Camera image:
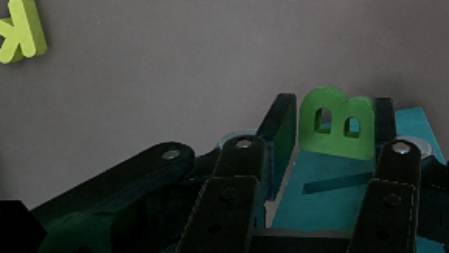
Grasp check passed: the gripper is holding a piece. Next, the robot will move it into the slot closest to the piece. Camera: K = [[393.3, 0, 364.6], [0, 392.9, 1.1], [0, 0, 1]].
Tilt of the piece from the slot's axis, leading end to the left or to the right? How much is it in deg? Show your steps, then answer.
Leading end at [337, 152]
20 mm back along its center line: [341, 101]
If it were straight, that would be at [328, 103]
The difference has a component of 13.2 px to the right
At about 2.56 px/mm, that's 13.2 / 2.56 = 5.2 mm
Its rear end leans asin(5.2 / 20) = 15° that way, so its leading end points to the left
Answer: 15° left
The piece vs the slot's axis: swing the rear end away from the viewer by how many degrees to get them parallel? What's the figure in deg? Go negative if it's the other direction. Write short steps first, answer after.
Leading end at [337, 152]
20 mm back along its center line: [341, 101]
If it were straight, that would be at [328, 103]
The difference has a component of 0.8 px away from the viewer
At about 0.75 px/mm, that's 0.8 / 0.75 = 1.1 mm
Its rear end leans asin(1.1 / 20) = 3° that way, so its leading end points toward the viewer
Answer: -3
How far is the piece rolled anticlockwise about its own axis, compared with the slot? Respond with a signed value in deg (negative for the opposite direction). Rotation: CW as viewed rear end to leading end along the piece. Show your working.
Across its leading end, its midline runs from [302, 146] to [374, 158]
Matched to the slot, that would run from [300, 149] to [375, 155]
So it's rolled about 13° clockwise
Answer: -13
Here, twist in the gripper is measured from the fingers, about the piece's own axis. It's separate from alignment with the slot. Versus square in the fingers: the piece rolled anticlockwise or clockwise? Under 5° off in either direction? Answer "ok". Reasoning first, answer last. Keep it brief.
Across its leading end, its midline runs from [302, 146] to [374, 158]
Square in the fingers, that would run from [300, 149] to [375, 154]
So it's rolled about 13° clockwise
Answer: clockwise
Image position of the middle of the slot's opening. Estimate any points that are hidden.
[342, 182]
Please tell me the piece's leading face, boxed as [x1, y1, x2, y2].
[298, 143, 376, 161]
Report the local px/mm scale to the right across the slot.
2.5
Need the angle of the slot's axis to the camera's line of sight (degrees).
63
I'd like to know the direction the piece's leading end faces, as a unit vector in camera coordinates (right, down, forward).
[-0.07, 1.00, -0.03]
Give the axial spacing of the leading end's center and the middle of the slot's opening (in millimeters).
13.2
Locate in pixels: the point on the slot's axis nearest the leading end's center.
[336, 150]
